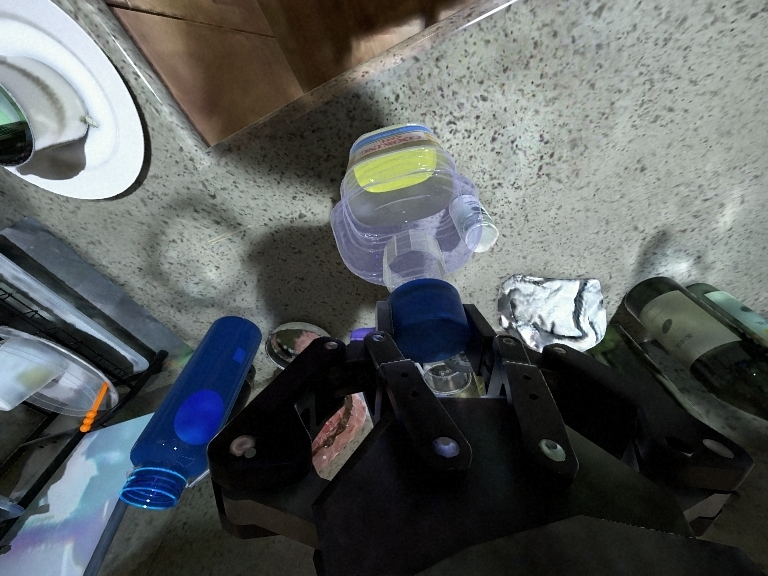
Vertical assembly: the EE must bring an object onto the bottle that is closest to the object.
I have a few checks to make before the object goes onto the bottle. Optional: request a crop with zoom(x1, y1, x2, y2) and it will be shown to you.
zoom(340, 220, 480, 360)
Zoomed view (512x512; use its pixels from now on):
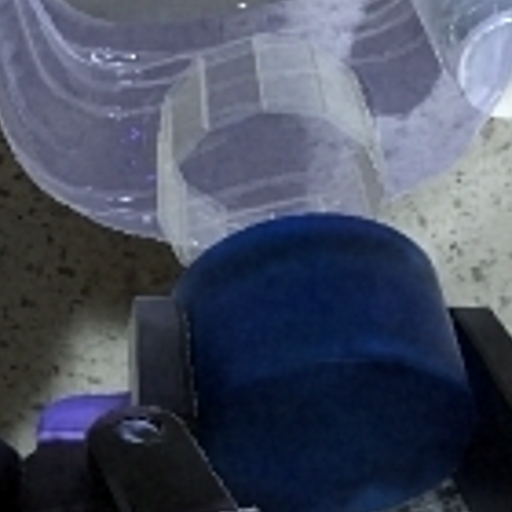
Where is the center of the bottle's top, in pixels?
(273, 205)
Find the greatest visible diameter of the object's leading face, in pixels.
272 px
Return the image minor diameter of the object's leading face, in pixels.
171 px
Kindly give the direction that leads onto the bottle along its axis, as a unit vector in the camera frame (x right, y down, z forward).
[0.00, -0.60, 0.80]
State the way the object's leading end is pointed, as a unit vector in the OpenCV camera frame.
[-0.05, -0.74, 0.67]
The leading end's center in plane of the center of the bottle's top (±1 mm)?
no
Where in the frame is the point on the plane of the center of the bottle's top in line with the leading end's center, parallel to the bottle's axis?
(295, 267)
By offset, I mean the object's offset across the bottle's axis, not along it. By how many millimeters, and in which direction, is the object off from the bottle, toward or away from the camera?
13 mm away from the camera
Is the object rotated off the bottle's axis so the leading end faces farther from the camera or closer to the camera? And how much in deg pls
closer, 11.2°
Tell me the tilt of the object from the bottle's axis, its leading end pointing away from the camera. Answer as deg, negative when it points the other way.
-11.2
